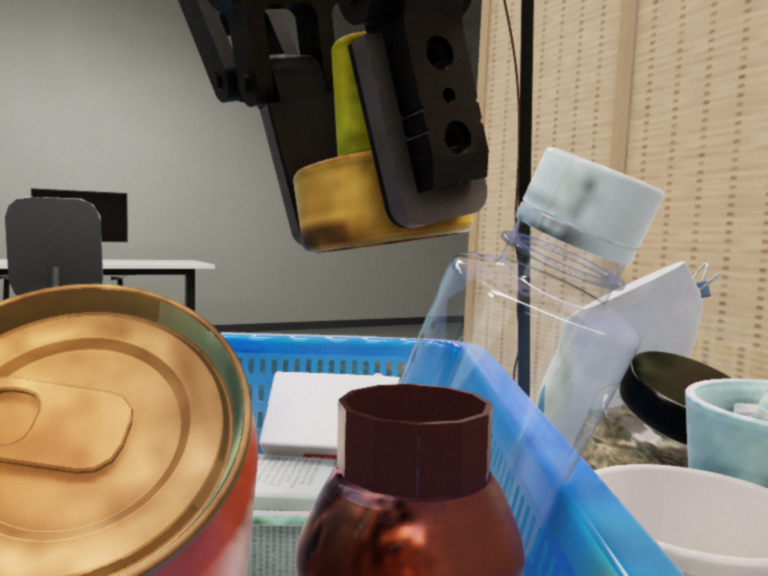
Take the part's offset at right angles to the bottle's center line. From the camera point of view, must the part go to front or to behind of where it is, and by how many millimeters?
To front, 9.5 mm
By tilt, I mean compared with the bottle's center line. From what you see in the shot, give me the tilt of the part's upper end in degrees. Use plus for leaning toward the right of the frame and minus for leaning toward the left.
-9°
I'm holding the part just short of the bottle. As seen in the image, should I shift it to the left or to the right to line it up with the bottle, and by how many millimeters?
To the right, 7.2 mm
